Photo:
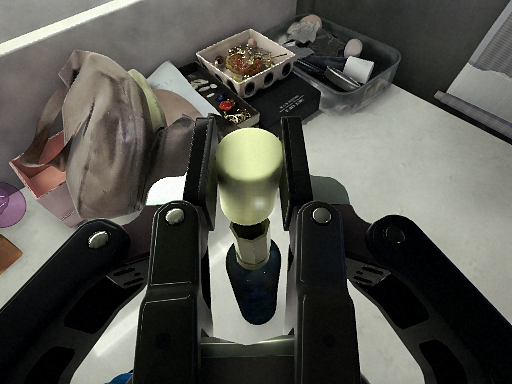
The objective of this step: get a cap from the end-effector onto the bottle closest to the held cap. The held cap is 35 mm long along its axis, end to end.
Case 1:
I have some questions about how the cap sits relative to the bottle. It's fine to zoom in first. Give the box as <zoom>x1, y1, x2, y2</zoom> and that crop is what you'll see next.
<zoom>150, 130, 300, 280</zoom>
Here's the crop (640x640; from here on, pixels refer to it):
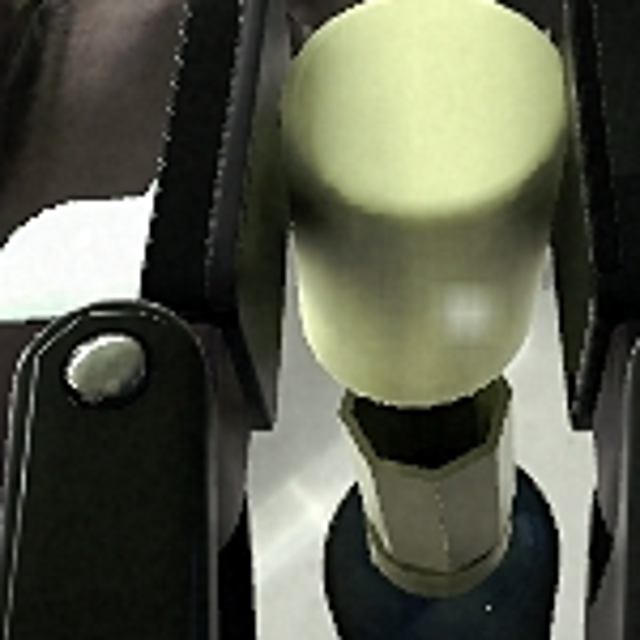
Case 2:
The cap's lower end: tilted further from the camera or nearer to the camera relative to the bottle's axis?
further
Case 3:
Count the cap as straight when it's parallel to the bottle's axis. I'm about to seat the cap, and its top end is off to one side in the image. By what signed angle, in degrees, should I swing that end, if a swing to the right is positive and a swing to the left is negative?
-3.9°
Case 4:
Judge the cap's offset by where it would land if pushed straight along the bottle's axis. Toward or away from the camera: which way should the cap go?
Toward the camera
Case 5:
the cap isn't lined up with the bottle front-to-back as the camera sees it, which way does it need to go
forward, toward the camera
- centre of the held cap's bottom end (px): (418, 305)
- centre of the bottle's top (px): (426, 402)
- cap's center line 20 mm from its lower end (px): (418, 198)
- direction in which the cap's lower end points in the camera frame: [-0.02, 0.52, 0.85]
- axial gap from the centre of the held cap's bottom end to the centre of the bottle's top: 18 mm
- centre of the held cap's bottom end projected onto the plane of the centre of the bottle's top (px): (429, 382)
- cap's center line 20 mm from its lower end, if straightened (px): (402, 193)
